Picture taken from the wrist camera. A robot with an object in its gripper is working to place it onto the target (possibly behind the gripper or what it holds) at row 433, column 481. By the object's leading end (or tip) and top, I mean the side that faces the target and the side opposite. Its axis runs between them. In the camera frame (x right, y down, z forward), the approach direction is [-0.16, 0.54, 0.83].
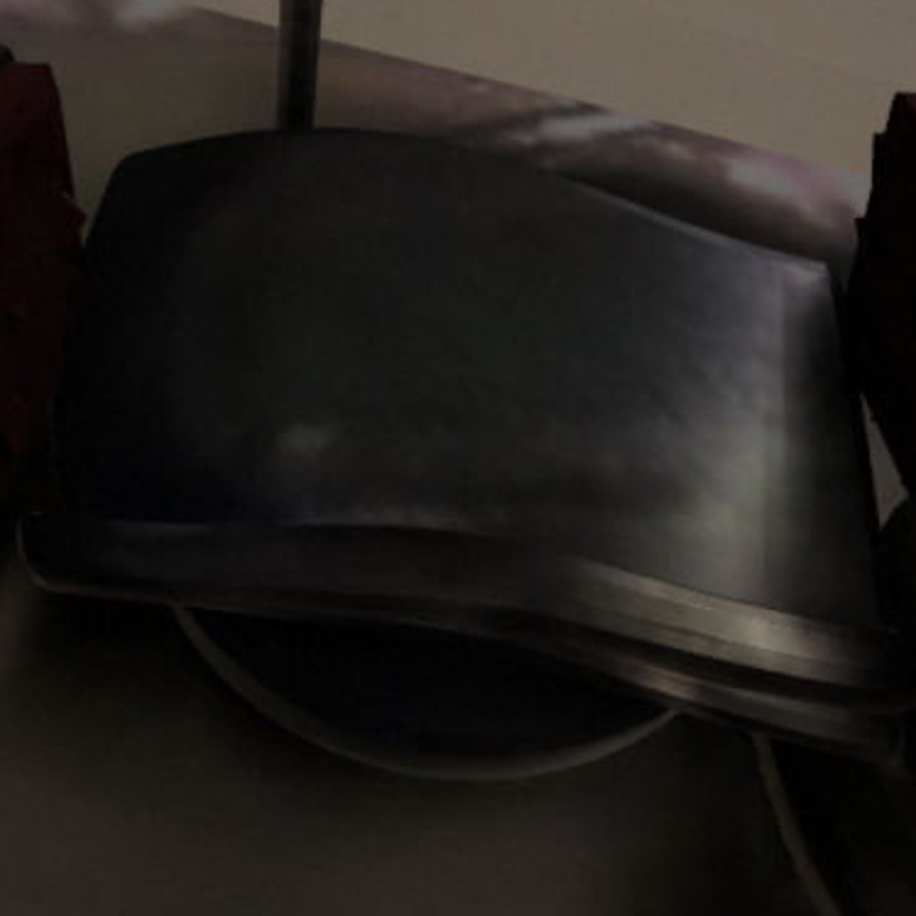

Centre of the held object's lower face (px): (481, 396)
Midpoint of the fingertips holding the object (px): (472, 209)
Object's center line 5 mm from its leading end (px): (483, 360)
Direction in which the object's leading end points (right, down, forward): [-0.03, 0.43, 0.90]
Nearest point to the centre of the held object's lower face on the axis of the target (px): (493, 394)
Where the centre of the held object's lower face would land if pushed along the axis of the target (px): (469, 435)
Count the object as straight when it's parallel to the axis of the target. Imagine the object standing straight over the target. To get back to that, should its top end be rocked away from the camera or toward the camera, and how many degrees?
Away from the camera, 9 degrees.
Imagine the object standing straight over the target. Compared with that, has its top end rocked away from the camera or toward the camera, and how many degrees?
Toward the camera, 9 degrees.
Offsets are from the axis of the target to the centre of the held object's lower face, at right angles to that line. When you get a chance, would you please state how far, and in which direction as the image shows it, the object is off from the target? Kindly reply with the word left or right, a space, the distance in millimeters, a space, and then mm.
left 0.7 mm
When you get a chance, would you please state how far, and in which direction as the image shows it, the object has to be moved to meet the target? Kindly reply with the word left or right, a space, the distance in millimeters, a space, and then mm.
right 0.7 mm
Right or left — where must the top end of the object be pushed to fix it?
It must be pushed to the right.
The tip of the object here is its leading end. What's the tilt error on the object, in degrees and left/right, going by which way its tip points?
5° right
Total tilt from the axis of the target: 10 degrees
